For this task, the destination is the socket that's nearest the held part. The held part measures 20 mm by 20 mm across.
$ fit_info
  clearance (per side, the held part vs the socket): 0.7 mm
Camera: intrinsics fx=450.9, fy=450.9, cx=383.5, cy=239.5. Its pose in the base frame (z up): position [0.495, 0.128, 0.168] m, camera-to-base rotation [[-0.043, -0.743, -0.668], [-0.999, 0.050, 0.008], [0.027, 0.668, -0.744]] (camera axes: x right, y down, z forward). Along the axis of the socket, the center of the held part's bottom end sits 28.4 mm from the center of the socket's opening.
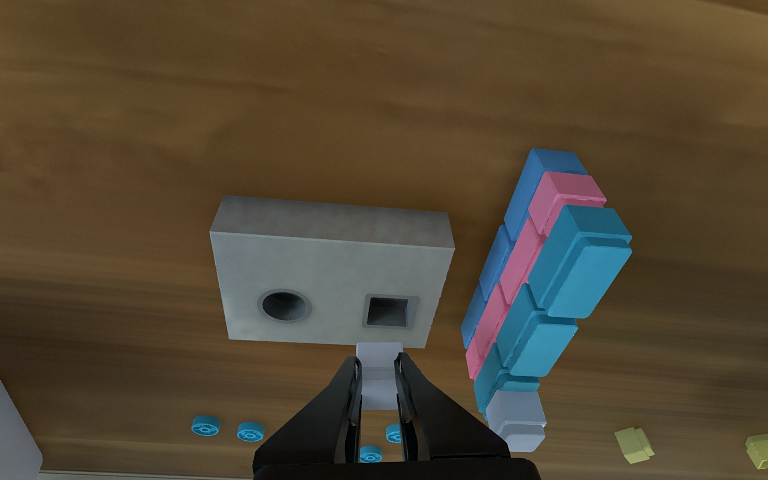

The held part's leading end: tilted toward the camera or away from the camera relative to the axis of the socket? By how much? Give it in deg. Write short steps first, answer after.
If it were straight, the held part would be seen about 57° from end-on
It's seen about 43° from end-on
Its tail end leans 57 - 43 = 14° toward the camera, so its leading end points away from the camera
Answer: away, 14 degrees
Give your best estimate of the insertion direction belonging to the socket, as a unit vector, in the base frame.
[0.00, 0.00, -1.00]
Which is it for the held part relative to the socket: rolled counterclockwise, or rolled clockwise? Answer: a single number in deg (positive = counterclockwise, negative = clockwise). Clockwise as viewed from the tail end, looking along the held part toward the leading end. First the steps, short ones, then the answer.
Across its leading end, its midline runs from (356, 359) to (401, 359)
Matched to the socket, that would run from (356, 357) to (401, 360)
So it's rolled about 6° counterclockwise
Answer: 6
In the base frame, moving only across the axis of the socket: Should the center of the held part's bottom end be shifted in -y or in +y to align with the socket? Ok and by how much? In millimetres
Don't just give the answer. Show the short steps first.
Move right ≈ 5.8 mm, along [-0.02, -1.00, 0.00]
Move away from the camera ≈ 2.6 mm, along [-1.00, 0.02, 0.00]
y: 5.8 × -1.0 + 2.6 × 0.02 = -5.7 mm
Answer: -y, 5.7 mm
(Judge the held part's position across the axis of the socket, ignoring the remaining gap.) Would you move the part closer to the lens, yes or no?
No
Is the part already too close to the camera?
Yes
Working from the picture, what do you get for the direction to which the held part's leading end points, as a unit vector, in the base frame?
[-0.24, 0.01, -0.97]
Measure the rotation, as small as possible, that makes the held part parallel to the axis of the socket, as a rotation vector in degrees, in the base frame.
[-1, -14, 0]
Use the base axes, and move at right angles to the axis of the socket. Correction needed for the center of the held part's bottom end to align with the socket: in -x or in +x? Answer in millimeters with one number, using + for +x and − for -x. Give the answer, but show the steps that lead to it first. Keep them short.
Move right ≈ 5.8 mm, along [-0.02, -1.00, 0.00]
Move away from the camera ≈ 2.6 mm, along [-1.00, 0.02, 0.00]
x: 5.8 × -0.02 + 2.6 × -1.0 = -2.7 mm
Answer: -2.7
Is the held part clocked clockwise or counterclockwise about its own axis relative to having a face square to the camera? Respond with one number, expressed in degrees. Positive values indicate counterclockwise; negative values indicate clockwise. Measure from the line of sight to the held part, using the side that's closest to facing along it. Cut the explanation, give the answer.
-2
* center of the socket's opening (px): (390, 312)
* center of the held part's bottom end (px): (379, 359)
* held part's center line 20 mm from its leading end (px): (380, 393)
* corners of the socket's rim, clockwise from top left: (370, 297), (414, 299), (407, 326), (366, 324)
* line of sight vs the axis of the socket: 51 degrees
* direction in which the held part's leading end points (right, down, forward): [-0.03, -0.46, 0.89]
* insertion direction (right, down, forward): [-0.03, -0.67, 0.74]
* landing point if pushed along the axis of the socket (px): (378, 309)
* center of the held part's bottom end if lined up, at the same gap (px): (392, 362)
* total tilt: 14 degrees
